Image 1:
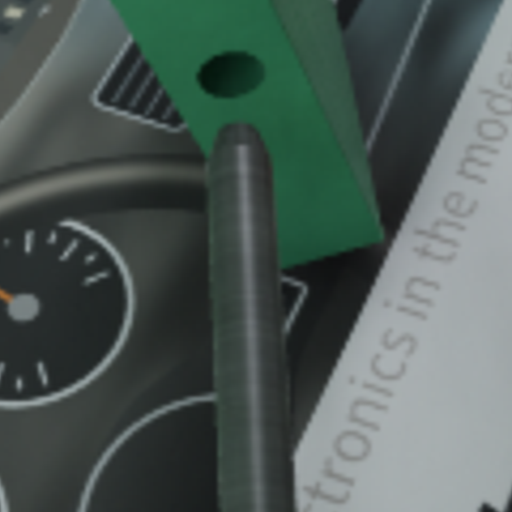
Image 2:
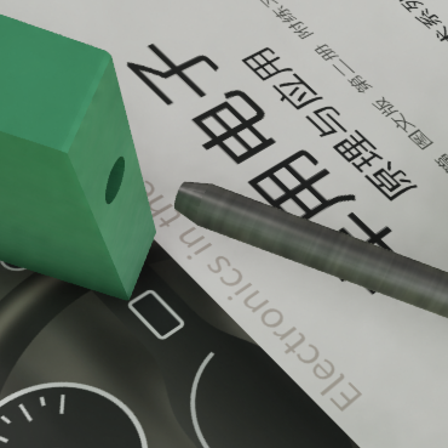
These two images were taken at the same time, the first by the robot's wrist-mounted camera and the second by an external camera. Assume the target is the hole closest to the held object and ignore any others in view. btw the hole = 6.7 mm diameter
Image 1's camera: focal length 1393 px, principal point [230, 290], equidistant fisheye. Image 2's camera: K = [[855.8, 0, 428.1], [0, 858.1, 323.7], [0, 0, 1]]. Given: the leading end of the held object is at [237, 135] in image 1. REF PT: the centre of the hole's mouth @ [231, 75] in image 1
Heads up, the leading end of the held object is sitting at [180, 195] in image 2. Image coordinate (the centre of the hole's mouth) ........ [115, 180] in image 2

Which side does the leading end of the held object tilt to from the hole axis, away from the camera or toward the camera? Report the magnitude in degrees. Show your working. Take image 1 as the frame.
If it were straight, the held object would be seen about 51° from end-on
It's seen about 50° from end-on
Its tail end leans 51 - 50 = 1° toward the camera, so its leading end points away from the camera
So: 1° away
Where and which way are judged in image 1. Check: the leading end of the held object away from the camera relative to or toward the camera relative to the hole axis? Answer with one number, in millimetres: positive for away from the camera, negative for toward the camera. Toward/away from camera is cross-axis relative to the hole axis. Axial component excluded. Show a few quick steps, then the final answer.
Image 1: leading end at [237, 135], hole at [231, 75]
Image 2: leading end at [180, 195], hole at [115, 180]
Let g be the gap along the axis, d the offset away from image 1's camera, and s the offset to the right in image 1
s ≈ -0.2 mm
In image 1 it looks 5.7 mm out along the axis: 0.75 g + 0.66 d = 5.7
In image 2 it looks 8.4 mm out along the axis: 0.97 g + 0.21 d + 0.15 s = 8.4
Solving: g = 9.0 mm, d = -1.6 mm
So: -1.6
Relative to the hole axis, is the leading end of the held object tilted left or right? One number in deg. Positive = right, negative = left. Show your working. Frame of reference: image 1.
Leading end at [237, 135]
30 mm back along its center line: [253, 420]
If it were straight, that would be at [277, 421]
The difference has a component of 23.5 px left
At about 12.36 px/mm, that's 23.5 / 12.36 = 1.9 mm
Its tail end leans asin(1.9 / 30) = 4° that way, so its leading end points right
So: 4
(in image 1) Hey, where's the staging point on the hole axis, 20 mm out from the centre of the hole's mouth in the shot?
[255, 241]
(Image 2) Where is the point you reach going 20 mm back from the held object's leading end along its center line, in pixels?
[319, 247]
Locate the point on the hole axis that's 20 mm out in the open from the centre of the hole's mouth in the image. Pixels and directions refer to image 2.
[257, 227]
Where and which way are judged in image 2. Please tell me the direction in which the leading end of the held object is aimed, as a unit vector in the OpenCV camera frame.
[-0.94, -0.35, -0.07]
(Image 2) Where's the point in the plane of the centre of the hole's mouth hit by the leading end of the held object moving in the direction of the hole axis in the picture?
[114, 173]
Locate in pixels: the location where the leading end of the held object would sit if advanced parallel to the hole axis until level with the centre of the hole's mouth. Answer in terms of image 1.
[227, 64]
